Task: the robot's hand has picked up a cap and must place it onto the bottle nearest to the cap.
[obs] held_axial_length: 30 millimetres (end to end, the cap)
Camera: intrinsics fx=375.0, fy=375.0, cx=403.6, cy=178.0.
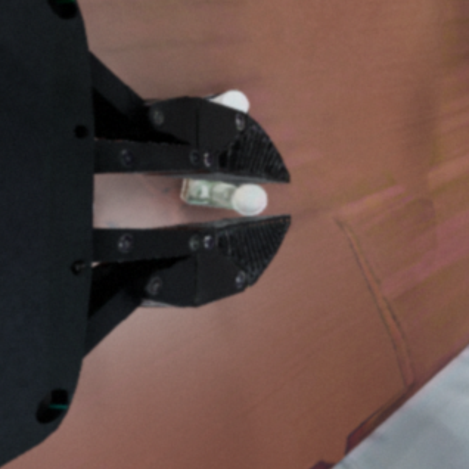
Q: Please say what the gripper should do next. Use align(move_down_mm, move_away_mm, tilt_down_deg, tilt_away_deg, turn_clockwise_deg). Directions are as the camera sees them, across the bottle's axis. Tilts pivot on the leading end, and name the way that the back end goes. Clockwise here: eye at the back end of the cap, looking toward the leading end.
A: align(0.2, -0.4, 1, 15, 0)
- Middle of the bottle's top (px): (232, 195)
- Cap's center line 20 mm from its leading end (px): (248, 199)
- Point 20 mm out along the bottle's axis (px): (241, 198)
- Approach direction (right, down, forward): [-0.63, -0.04, 0.78]
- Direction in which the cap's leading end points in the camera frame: [-0.42, 0.05, 0.91]
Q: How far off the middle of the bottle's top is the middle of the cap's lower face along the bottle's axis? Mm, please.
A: Unclear from this far: probably 7 to 33 mm. A closer look would settle it.
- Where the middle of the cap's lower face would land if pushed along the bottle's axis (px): (232, 195)
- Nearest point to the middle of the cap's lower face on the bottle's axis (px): (246, 199)
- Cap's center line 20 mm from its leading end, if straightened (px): (259, 203)
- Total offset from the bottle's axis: 0 mm
